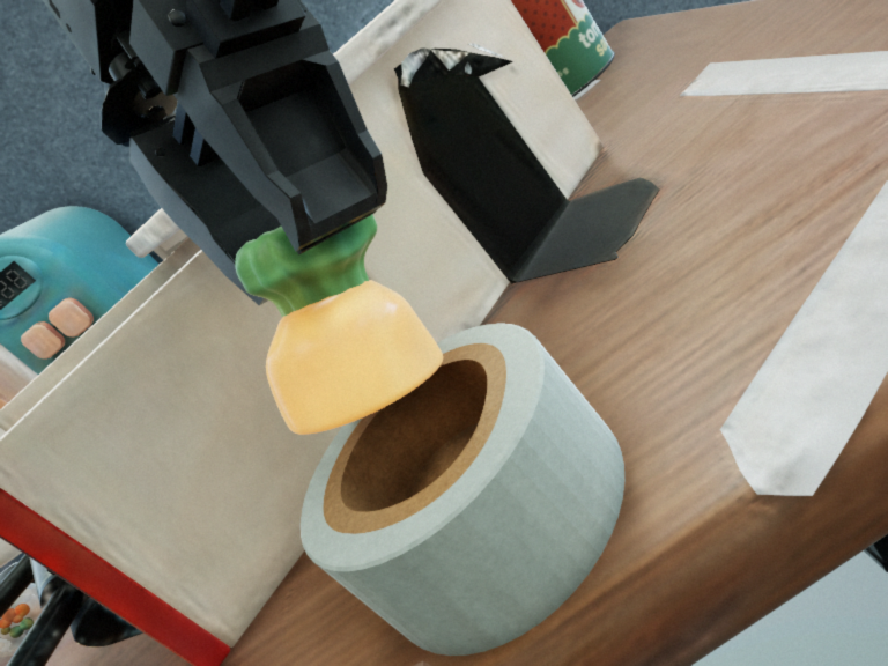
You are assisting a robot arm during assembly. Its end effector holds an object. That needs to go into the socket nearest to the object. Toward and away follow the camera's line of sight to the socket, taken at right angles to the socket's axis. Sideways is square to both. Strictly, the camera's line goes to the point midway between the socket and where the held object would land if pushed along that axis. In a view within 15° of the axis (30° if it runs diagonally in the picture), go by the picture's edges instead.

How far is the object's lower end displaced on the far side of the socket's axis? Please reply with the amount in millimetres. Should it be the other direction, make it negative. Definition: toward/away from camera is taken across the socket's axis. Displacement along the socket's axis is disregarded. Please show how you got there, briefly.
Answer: Leading end at (370,394), socket at (413,431)
Gap along the axis ≈ 8.3 mm
Pushed straight in, it lands at (393,417)
Its miss has a component of 23.7 px farther from the camera
Scale that way ≈ 1.92 px/mm
Offset = 23.7 / 1.92 = 12.3 mm
=> +12.3
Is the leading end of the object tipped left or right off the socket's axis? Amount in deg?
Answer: Left, 19 degrees
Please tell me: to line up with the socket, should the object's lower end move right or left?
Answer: Right
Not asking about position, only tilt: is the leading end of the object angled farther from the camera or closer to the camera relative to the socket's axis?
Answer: Closer
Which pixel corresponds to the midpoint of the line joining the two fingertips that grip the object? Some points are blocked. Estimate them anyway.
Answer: (311,270)
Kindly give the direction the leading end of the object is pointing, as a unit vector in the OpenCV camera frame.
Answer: [0.41, 0.90, 0.17]
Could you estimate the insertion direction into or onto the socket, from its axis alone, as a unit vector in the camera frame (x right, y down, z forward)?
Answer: [0.61, 0.69, 0.38]
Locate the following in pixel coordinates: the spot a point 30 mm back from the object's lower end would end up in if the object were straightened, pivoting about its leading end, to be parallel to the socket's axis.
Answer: (278,302)
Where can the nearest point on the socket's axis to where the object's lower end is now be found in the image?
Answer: (388,406)
